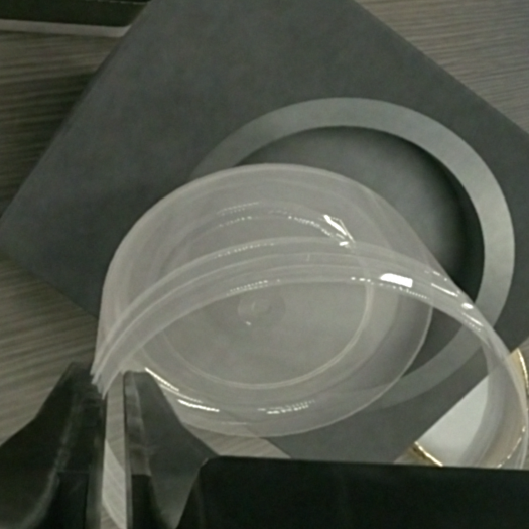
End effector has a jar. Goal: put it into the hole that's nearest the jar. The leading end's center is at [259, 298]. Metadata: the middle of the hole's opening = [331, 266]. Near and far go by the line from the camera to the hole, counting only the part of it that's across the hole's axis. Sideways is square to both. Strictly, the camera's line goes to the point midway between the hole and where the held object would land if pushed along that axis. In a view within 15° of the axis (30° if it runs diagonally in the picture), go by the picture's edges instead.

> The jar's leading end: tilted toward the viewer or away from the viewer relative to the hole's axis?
toward
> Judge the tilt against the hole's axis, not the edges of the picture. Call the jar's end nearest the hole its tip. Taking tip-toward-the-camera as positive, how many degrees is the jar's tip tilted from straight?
11 degrees
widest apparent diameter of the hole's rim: 297 px
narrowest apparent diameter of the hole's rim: 266 px
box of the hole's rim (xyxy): [188, 126, 484, 392]
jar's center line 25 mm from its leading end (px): [276, 363]
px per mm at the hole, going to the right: 3.6
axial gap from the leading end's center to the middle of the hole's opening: 21.9 mm
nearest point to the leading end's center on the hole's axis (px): [349, 299]
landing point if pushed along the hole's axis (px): [252, 266]
